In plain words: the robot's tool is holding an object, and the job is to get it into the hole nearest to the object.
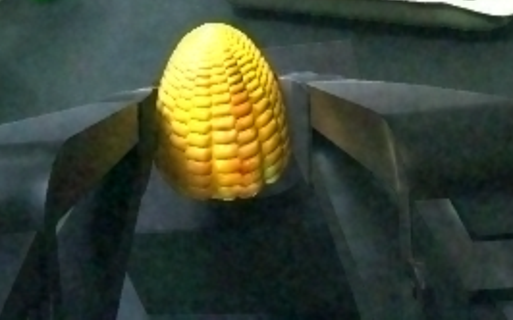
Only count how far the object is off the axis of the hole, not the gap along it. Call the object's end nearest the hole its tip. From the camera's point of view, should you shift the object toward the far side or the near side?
The far side
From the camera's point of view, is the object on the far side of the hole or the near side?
The near side
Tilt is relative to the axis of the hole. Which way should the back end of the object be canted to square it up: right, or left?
It should be canted left.
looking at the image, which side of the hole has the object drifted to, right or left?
left
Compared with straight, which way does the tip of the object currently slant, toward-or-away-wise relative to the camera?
Toward the camera
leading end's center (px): [222, 147]
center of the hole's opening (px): [255, 141]
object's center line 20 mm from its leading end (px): [217, 86]
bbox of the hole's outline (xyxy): [197, 96, 316, 197]
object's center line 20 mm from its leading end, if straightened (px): [208, 95]
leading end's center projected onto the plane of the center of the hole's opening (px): [237, 201]
